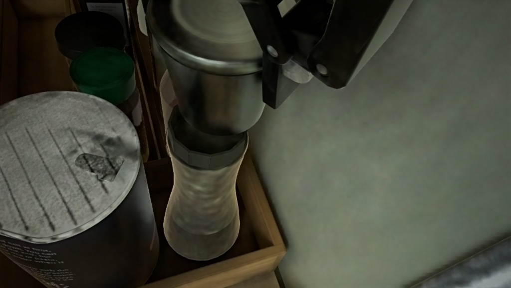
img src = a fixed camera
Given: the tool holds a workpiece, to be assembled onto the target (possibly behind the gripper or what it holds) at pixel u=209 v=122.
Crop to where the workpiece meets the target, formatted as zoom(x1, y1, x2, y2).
zoom(60, 0, 320, 260)
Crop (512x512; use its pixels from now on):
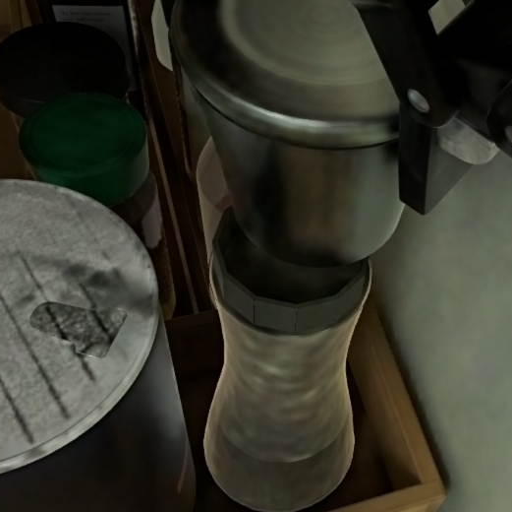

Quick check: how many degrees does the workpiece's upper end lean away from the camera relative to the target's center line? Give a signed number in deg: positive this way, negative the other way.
-2

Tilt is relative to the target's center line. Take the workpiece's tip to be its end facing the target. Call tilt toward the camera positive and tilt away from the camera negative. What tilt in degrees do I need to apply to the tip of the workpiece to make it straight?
+2°

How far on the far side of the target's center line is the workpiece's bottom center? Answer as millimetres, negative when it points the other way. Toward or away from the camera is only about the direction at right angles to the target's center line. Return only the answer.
12.9

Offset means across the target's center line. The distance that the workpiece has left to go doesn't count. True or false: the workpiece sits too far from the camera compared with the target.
True

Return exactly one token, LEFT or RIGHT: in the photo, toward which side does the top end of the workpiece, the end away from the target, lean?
LEFT

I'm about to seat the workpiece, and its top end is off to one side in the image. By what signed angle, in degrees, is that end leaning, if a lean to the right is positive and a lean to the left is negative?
-2°

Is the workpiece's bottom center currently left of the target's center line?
No

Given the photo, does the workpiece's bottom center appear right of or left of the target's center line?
Right

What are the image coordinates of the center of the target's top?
(293, 241)

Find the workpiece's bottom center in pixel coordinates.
(317, 198)

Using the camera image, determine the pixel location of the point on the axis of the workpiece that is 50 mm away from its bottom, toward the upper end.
(325, 55)

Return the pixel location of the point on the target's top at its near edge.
(287, 308)

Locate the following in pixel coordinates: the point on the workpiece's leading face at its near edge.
(312, 268)

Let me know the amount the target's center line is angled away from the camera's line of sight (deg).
38°

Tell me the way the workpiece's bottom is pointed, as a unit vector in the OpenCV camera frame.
[-0.11, 0.54, 0.83]

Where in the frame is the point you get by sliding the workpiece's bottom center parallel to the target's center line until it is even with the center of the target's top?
(316, 208)
